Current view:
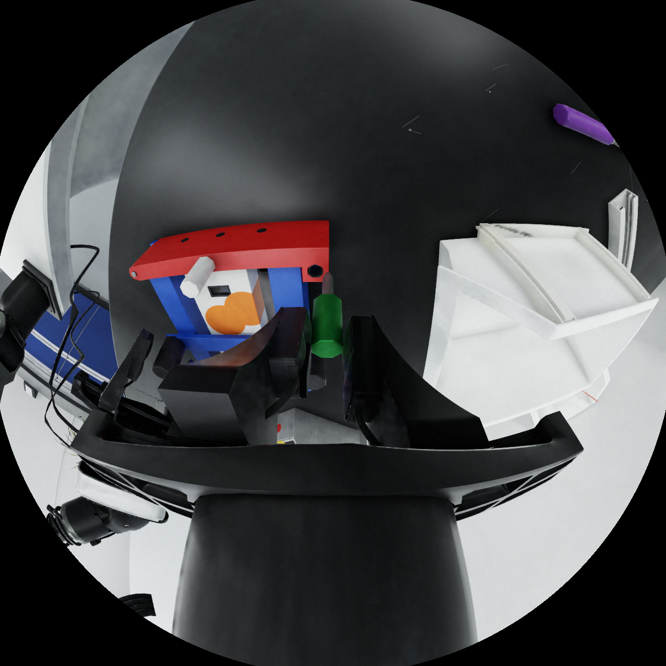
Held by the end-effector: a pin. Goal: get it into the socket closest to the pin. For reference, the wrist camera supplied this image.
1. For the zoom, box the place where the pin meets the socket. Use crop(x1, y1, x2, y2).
crop(260, 230, 360, 330)
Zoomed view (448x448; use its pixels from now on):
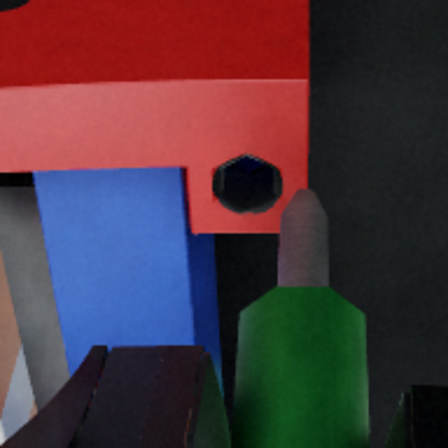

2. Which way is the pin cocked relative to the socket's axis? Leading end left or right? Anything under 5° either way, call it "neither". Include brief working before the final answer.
Leading end at (304, 195)
30 mm back along its center line: (301, 364)
If it were straight, that would be at (303, 350)
The difference has a component of 1.1 px left
At about 9.11 px/mm, that's 1.1 / 9.11 = 0.1 mm
Its tail end leans asin(0.1 / 30) = 0° that way
Final answer: neither

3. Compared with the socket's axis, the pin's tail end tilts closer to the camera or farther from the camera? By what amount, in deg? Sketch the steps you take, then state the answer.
If it were straight, the pin would be seen about 34° from end-on
It's seen about 38° from end-on
Its tail end leans 38 - 34 = 4° farther from the camera, so its leading end points closer to the camera
Final answer: farther, 4°

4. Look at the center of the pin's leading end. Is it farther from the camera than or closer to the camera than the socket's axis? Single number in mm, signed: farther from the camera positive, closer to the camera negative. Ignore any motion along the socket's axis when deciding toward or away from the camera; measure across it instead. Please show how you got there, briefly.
Leading end at (304, 195), socket at (247, 186)
Gap along the axis ≈ 2.6 mm
Pushed straight in, it lands at (304, 184)
Its miss has a component of 4.0 px closer to the camera
Scale that way ≈ 6.23 px/mm
Offset = 4.0 / 6.23 = 0.6 mm
Final answer: -0.6
